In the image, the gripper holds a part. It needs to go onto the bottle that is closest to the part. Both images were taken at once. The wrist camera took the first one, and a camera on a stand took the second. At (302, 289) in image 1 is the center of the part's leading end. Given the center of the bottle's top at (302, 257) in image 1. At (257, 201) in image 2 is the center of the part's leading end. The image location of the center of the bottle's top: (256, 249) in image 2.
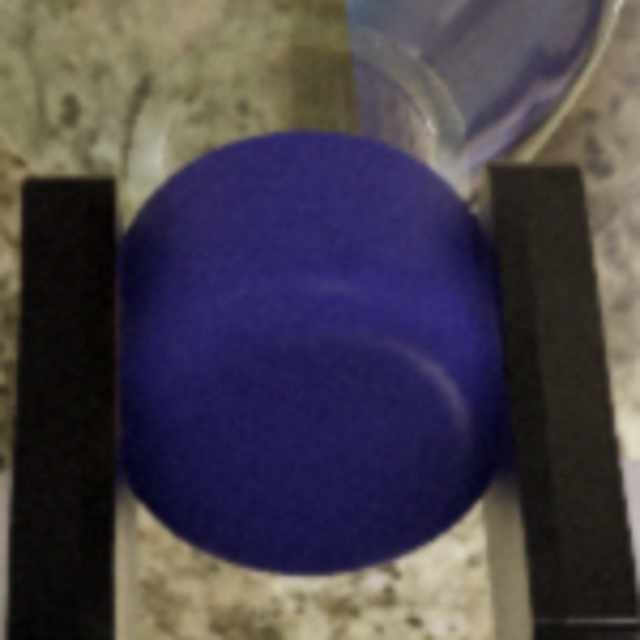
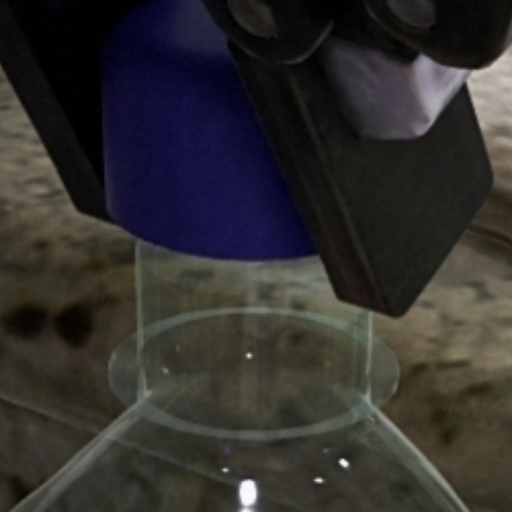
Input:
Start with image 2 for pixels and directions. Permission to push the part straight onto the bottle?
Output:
Not yet. Tilt the part's tail end 3 deg away from the camera, pivoting on its leading end. Then slide it straight on.
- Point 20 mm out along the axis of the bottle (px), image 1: (309, 398)
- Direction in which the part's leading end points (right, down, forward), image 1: [0.01, -0.53, 0.85]
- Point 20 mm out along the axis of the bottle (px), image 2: (257, 70)
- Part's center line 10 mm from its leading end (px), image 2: (255, 113)
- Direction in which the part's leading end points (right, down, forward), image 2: [-0.07, 0.87, 0.48]
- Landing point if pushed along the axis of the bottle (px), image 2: (257, 248)
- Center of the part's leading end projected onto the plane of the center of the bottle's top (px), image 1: (301, 254)
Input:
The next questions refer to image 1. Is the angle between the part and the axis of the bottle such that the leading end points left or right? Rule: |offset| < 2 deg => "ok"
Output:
ok
